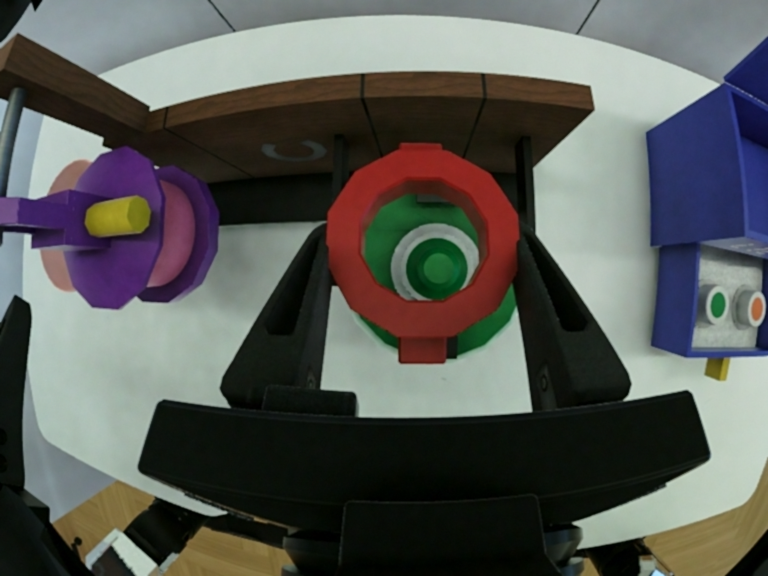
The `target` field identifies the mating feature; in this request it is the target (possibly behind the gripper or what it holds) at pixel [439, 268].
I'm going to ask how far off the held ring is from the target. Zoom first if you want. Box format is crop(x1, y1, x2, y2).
crop(230, 40, 570, 380)
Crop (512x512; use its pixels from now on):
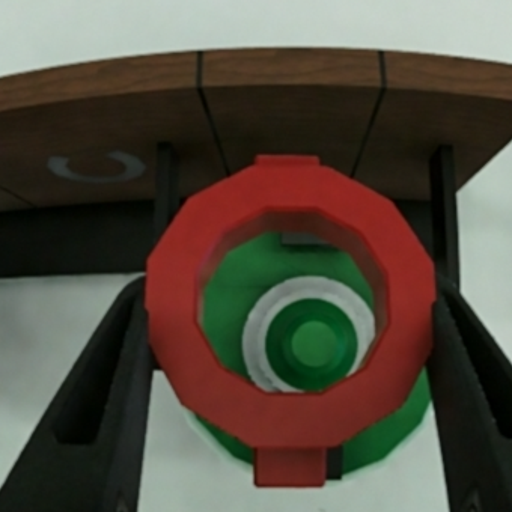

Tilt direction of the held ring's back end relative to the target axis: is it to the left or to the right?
right

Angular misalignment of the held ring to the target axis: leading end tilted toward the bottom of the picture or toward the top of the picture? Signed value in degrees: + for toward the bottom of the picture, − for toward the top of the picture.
10

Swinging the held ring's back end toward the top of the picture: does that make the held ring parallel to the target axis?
no

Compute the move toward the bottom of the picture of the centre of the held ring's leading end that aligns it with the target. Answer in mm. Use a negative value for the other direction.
6.6

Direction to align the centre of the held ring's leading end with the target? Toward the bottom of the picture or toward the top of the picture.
down
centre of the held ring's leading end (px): (289, 312)
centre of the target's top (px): (314, 343)
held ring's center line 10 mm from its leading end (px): (291, 301)
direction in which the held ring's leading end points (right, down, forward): [0.04, 0.13, 0.99]
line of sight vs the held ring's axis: 15°

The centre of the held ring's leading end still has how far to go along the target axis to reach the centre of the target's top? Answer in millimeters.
Can't tell exactly when looking along the axis: probably 28 to 46 mm. A side view would help.
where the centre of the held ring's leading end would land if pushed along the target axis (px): (288, 322)
